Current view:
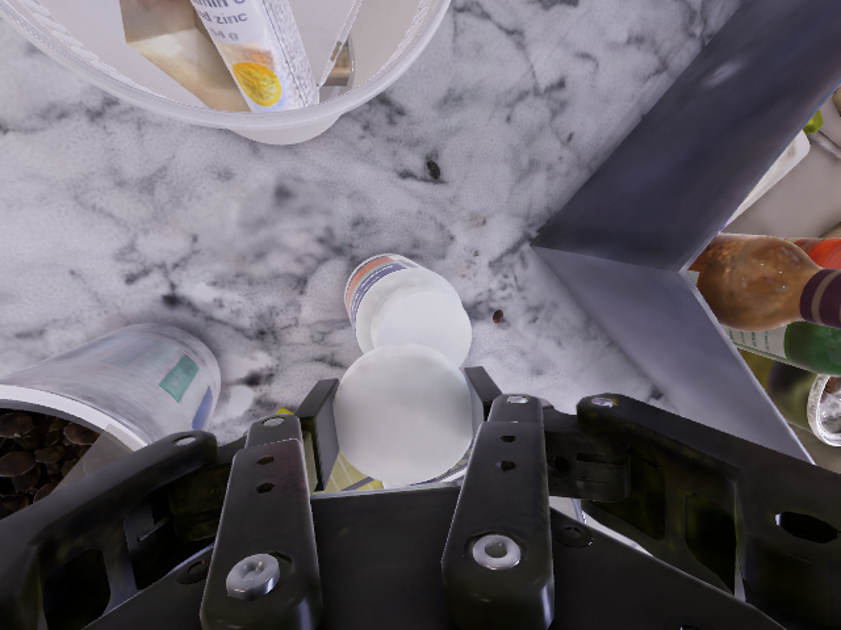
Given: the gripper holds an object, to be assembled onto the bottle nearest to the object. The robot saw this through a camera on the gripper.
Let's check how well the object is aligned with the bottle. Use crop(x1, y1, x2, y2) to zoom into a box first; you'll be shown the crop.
crop(180, 180, 520, 520)
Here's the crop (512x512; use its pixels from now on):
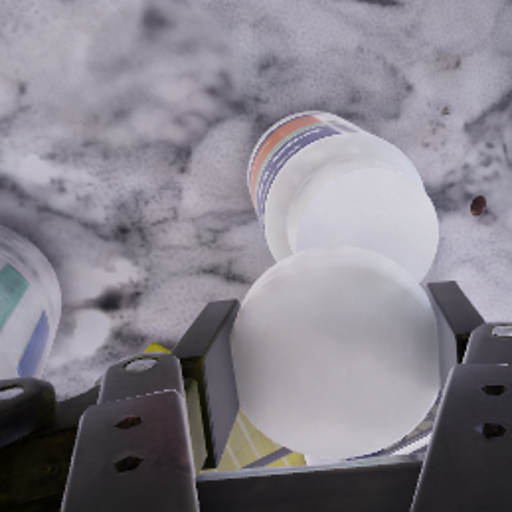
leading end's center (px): (337, 341)
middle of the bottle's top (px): (369, 241)
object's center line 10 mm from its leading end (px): (336, 363)
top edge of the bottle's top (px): (369, 167)
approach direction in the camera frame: [-0.25, -0.24, 0.94]
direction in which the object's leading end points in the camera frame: [-0.02, -0.25, 0.97]
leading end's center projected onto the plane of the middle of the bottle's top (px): (314, 292)
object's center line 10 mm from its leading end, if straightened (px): (347, 363)

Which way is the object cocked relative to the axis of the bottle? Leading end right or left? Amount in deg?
13.1° right

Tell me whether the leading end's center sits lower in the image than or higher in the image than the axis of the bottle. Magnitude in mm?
13.5 mm lower

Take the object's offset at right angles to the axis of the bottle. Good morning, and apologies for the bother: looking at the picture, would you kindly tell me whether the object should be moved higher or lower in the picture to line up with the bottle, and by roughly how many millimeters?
Higher, by 13.5 mm
